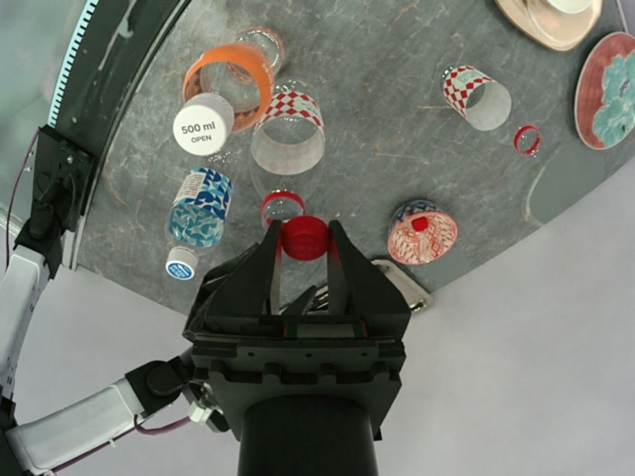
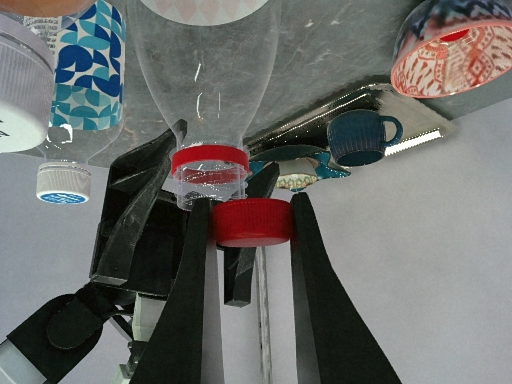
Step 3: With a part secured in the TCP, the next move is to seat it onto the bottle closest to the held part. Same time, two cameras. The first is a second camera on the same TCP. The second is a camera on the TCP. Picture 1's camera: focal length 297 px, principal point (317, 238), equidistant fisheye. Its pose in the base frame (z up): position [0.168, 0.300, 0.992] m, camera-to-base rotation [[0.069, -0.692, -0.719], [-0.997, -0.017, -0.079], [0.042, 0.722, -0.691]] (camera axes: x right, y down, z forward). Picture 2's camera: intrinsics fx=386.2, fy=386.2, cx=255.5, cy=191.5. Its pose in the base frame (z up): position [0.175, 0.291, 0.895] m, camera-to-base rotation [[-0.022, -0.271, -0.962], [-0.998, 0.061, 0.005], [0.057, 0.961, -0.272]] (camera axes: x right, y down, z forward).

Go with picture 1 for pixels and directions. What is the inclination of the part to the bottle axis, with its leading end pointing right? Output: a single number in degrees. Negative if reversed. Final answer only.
1
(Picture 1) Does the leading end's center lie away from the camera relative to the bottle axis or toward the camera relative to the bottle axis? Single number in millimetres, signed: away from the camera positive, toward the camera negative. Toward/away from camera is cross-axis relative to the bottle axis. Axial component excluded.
4
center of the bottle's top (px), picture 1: (282, 226)
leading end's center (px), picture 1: (305, 232)
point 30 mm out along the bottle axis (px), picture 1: (279, 265)
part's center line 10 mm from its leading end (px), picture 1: (305, 244)
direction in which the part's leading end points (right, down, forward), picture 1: [-0.03, -0.72, 0.69]
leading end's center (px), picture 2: (252, 207)
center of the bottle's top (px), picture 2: (211, 204)
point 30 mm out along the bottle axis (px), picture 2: (213, 291)
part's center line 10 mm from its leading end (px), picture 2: (253, 235)
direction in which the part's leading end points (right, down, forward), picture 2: [-0.05, -0.96, 0.27]
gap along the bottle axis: 1 mm
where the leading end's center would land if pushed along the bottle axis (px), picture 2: (252, 204)
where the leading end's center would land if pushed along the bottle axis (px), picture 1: (305, 231)
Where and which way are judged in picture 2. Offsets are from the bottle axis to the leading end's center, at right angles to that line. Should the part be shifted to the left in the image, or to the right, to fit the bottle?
It should be shifted to the left.
